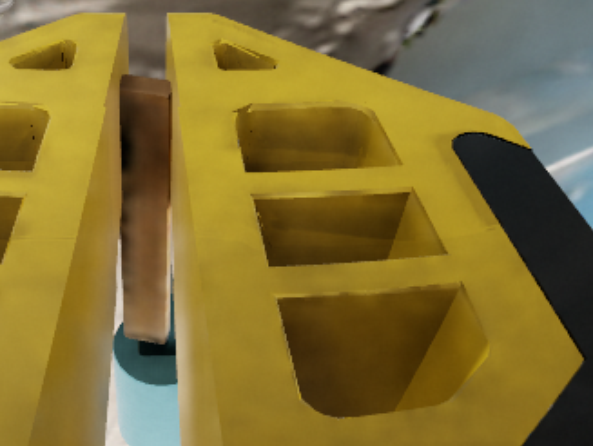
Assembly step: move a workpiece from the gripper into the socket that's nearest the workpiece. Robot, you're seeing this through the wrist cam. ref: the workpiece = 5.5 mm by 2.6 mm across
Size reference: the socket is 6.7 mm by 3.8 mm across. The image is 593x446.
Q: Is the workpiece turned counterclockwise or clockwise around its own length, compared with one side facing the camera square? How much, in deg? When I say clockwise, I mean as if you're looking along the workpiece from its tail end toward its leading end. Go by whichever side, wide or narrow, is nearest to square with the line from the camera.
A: 13 degrees clockwise
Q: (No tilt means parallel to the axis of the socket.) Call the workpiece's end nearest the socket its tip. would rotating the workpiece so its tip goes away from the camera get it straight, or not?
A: yes
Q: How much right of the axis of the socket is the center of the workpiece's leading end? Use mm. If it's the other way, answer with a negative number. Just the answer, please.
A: -2.0
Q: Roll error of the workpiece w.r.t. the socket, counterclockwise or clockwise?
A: clockwise
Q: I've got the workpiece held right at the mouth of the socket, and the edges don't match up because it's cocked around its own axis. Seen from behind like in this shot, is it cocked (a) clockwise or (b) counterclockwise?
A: a
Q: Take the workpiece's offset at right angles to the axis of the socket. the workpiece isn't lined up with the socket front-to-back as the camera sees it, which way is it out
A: forward, toward the camera
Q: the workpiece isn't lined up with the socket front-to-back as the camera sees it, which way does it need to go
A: back, away from the camera
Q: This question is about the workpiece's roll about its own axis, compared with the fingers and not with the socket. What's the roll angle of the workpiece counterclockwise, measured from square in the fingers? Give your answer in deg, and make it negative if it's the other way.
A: -12
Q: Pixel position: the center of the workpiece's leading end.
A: (146,334)
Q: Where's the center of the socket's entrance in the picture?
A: (161,344)
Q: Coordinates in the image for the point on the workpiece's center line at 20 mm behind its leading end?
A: (146,244)
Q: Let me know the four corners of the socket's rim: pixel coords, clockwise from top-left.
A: (137,333), (185,332), (186,355), (137,356)
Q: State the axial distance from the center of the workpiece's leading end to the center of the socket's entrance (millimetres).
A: 12.9
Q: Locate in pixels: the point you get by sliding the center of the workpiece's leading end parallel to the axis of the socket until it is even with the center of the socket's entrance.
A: (147,374)
